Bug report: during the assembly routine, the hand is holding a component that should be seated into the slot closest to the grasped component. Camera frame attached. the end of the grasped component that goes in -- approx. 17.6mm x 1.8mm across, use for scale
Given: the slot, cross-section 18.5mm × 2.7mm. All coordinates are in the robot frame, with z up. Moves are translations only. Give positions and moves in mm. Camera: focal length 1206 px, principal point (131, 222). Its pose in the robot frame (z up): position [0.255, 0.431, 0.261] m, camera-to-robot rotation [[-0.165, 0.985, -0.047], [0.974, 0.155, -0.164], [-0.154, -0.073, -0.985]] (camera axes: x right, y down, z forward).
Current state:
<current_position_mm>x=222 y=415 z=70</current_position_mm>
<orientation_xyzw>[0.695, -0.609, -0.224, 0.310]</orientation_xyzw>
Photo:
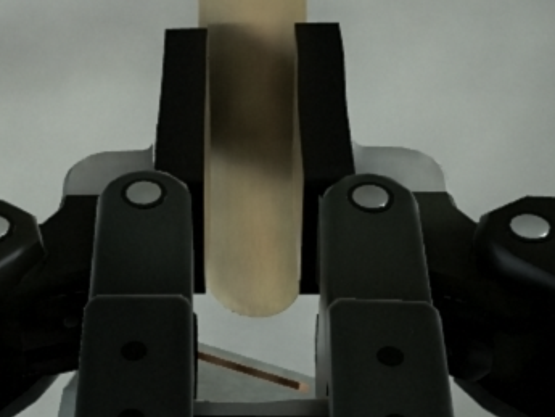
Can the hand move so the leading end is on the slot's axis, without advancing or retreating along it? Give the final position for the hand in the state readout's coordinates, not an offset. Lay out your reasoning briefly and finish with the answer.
Now at x=222 y=415 z=70
Move by x=5 y=1 z=10
x: 222 + 5 = 227
y: 415 + 1 = 416
z: 70 + 10 = 80
Final answer: x=227 y=416 z=80
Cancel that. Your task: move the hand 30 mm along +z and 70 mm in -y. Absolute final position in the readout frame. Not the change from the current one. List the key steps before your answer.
Now at x=222 y=415 z=70
Move by x=0 y=-70 z=30
x: 222 + 0 = 222
y: 415 - 70 = 345
z: 70 + 30 = 100
Final answer: x=222 y=345 z=100
